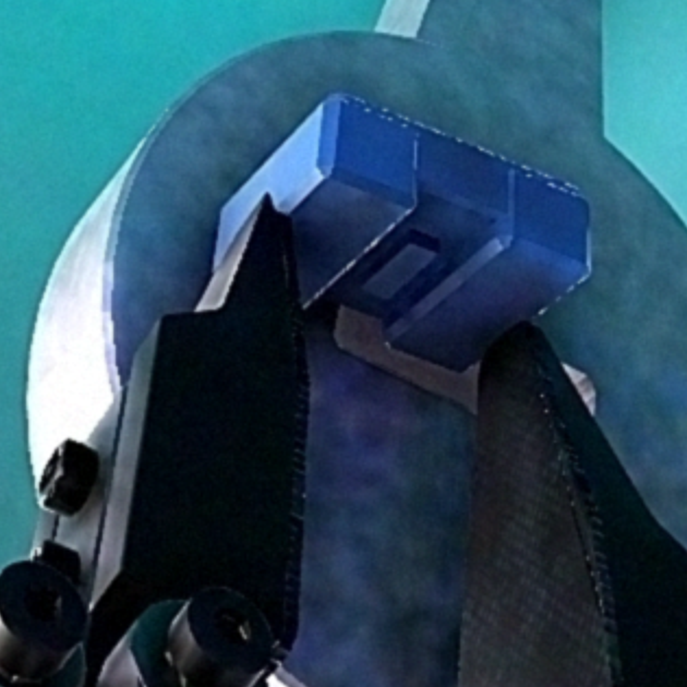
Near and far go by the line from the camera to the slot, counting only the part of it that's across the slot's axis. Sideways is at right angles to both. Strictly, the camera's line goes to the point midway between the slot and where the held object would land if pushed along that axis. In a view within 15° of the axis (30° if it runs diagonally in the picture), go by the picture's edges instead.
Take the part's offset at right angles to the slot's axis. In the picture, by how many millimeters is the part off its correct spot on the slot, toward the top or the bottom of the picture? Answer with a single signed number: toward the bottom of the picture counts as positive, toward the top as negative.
-13.8 mm

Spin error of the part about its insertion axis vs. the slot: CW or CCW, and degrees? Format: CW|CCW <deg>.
CCW 7

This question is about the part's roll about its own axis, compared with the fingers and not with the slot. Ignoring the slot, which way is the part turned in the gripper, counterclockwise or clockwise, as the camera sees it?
It's turned counterclockwise in the gripper.

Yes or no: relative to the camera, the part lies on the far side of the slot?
No

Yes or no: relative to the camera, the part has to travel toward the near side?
No
